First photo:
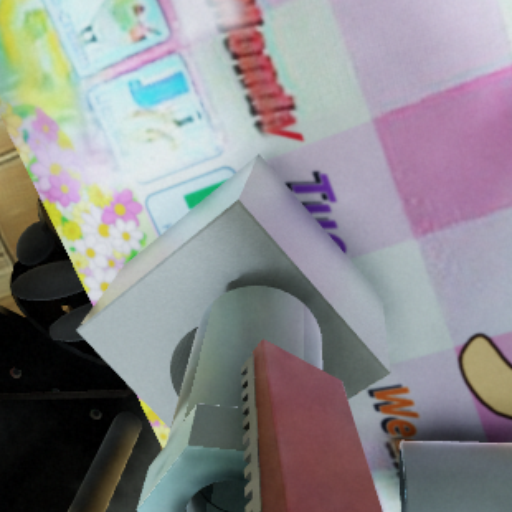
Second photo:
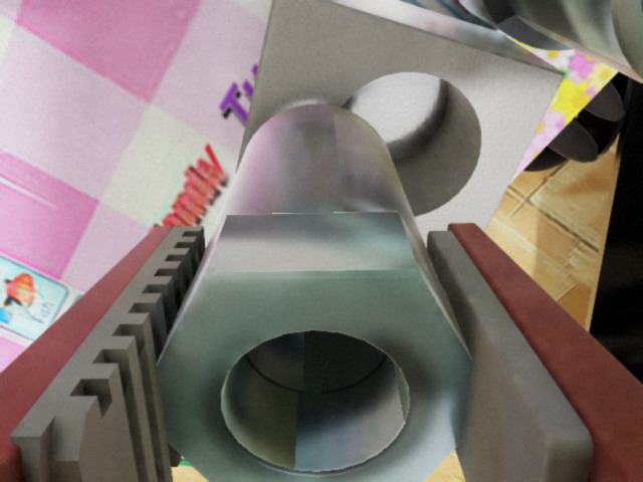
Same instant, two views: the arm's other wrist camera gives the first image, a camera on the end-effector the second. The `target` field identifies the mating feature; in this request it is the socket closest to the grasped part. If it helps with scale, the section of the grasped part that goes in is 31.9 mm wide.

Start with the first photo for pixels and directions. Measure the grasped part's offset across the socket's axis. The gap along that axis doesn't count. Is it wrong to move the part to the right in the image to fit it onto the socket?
Yes

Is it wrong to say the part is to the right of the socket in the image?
No

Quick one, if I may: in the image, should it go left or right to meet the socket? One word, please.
left

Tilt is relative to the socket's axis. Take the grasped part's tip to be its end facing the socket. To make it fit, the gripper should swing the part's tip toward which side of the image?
Right

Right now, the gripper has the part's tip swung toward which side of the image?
Left

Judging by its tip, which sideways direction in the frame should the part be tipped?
Right

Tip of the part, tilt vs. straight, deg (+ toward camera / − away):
2°

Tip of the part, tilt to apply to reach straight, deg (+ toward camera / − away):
-2°

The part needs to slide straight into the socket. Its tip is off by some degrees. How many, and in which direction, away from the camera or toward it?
2 degrees, toward the camera.

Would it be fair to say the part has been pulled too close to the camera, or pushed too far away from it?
pulled

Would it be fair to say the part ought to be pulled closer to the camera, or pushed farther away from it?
pushed

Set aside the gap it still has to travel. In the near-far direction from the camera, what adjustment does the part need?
Move it farther from the camera.
